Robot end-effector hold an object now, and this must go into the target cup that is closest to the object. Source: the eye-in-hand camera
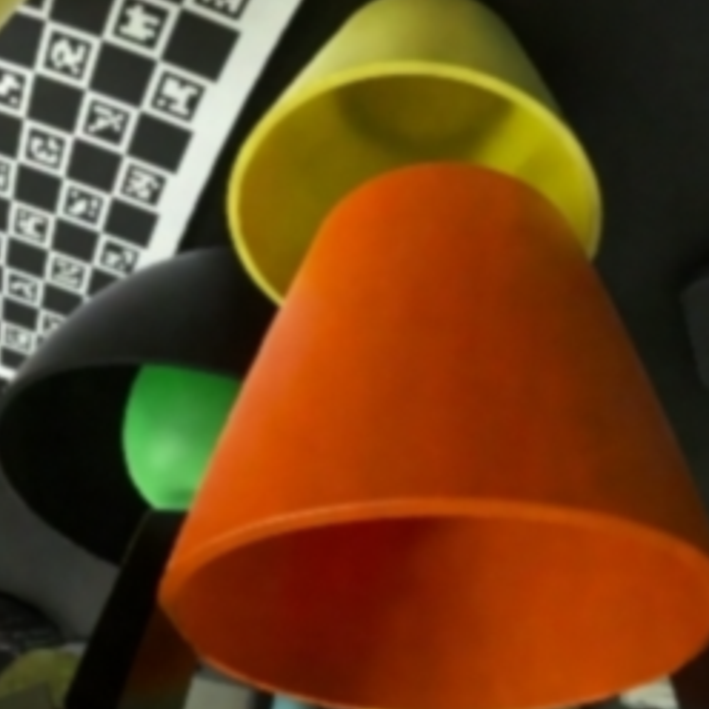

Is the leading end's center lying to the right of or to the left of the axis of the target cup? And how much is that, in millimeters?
Right, 7.6 mm
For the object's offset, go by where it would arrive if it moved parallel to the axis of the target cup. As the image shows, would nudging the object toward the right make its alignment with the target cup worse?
Yes
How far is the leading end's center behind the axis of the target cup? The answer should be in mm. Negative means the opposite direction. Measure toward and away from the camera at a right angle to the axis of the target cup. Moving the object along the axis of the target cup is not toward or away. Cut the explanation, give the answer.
8.5
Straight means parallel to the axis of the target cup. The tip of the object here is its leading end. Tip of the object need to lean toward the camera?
Yes
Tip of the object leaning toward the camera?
No
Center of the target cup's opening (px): (412, 233)
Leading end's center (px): (446, 278)
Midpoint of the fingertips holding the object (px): (442, 531)
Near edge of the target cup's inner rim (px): (416, 74)
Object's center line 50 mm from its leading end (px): (447, 472)
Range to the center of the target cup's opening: 13.5 cm
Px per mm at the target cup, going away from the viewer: 3.7
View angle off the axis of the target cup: 39°
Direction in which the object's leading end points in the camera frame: [0.03, -0.82, 0.57]
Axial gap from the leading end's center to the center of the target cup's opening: 4.3 mm
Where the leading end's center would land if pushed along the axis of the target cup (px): (447, 265)
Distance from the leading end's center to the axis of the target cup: 11.4 mm
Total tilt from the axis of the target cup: 5°
